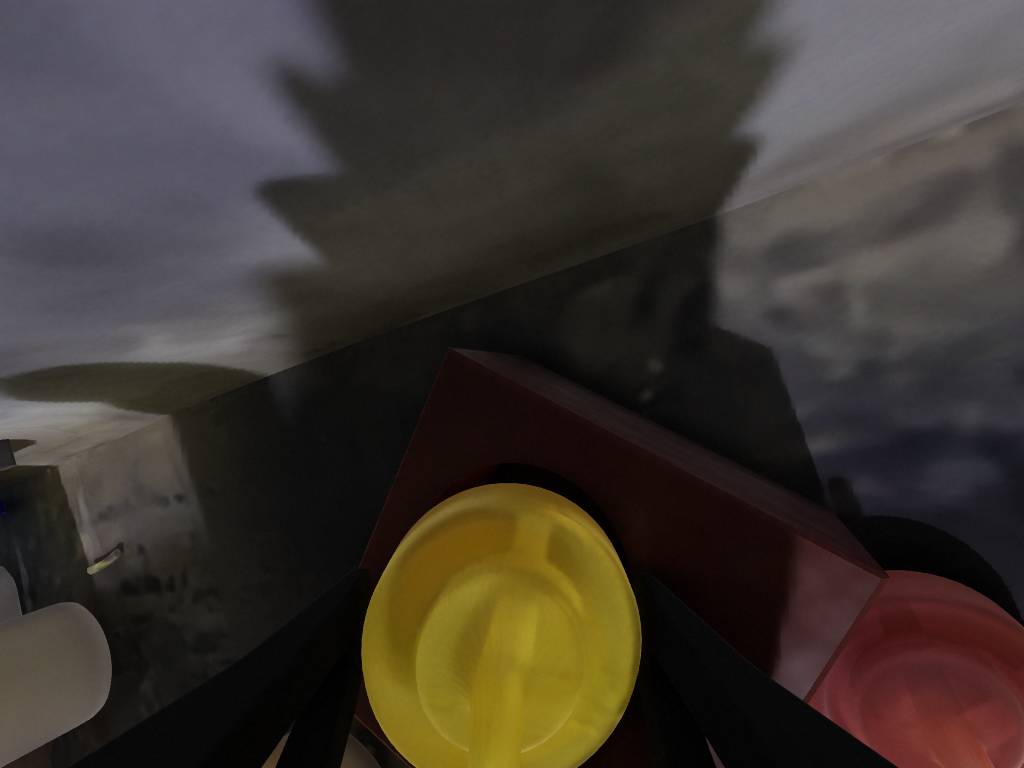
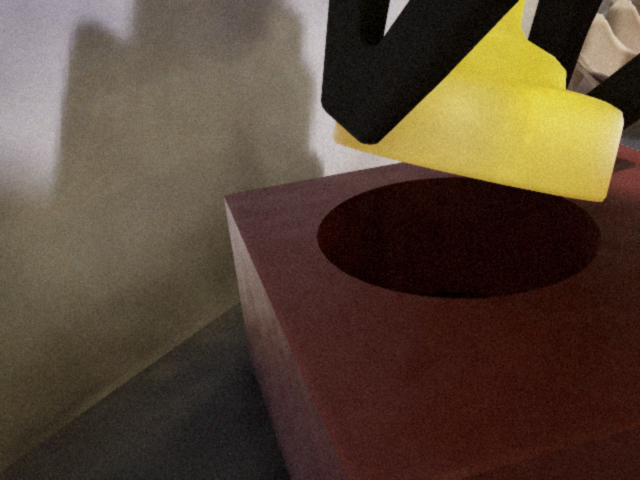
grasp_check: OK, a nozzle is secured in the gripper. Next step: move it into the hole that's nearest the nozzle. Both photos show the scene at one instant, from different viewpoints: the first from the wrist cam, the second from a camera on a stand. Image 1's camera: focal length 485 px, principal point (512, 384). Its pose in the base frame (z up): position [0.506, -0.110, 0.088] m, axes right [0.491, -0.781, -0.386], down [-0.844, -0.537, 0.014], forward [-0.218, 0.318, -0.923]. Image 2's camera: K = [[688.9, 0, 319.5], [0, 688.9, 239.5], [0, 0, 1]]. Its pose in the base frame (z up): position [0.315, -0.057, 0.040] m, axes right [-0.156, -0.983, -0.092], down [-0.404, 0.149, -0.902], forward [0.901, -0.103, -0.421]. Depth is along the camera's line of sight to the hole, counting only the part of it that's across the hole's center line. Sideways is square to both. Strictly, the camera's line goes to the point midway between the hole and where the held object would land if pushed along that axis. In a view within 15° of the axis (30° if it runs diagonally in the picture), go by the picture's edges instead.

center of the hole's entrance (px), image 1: (514, 583)
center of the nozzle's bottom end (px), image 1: (503, 609)
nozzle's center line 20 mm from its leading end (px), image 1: (500, 664)
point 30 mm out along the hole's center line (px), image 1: (452, 646)
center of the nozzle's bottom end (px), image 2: (462, 169)
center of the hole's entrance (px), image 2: (453, 226)
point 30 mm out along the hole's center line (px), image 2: (451, 82)
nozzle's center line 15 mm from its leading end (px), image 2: (480, 94)
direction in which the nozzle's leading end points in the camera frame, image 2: [-0.20, 0.96, 0.18]
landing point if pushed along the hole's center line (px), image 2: (462, 223)
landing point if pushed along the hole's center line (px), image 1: (523, 587)
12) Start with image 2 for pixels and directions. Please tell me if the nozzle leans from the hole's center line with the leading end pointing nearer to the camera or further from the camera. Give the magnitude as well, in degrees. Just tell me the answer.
17° nearer
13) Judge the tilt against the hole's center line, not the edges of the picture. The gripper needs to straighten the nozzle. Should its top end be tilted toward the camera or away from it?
toward
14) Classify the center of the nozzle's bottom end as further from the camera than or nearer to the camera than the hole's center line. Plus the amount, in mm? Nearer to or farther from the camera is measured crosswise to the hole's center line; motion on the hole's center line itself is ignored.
1 mm further
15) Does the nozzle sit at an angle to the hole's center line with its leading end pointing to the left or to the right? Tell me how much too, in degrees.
14° left
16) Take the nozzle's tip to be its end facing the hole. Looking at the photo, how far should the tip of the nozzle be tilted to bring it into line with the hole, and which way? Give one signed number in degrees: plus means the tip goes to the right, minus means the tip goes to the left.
14°
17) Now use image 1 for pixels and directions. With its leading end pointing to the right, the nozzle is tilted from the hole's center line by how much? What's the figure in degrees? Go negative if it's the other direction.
-17
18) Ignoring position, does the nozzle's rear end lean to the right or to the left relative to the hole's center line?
right
